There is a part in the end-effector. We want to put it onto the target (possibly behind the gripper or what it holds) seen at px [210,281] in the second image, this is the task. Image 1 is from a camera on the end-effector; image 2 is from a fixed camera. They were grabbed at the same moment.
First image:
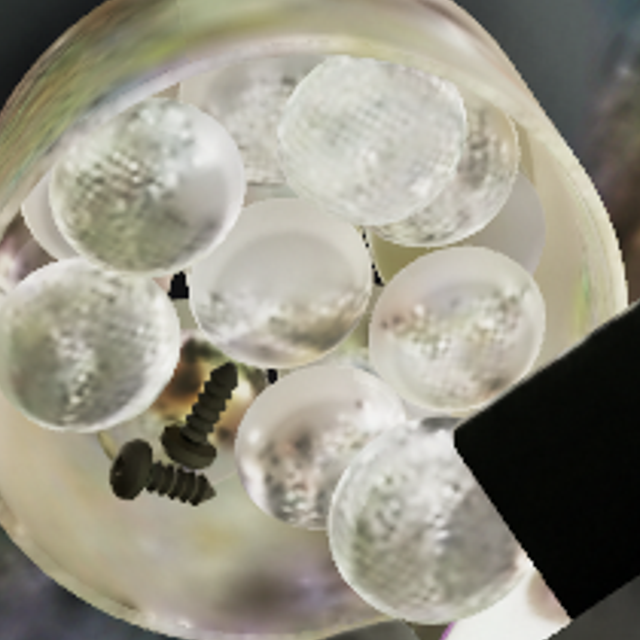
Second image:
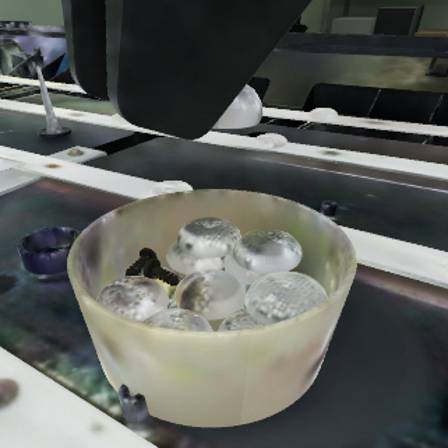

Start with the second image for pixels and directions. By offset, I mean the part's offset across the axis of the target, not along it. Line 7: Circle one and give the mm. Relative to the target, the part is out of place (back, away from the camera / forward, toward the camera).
Forward, toward the camera, 7.1 mm
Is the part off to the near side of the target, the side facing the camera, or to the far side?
near
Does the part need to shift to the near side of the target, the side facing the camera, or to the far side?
far
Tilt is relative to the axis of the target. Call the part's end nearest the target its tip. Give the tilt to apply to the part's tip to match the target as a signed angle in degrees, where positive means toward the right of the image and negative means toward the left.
+5.5°
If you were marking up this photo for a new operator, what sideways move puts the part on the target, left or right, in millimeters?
Right, 0.6 mm
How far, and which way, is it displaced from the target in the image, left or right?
0.6 mm left
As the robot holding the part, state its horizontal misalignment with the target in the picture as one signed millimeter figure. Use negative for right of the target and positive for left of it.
+0.6 mm
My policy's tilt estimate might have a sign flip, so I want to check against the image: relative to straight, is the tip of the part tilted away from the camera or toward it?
The tip is tilted toward the camera.
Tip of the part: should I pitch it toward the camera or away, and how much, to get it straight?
Away, 2.1°
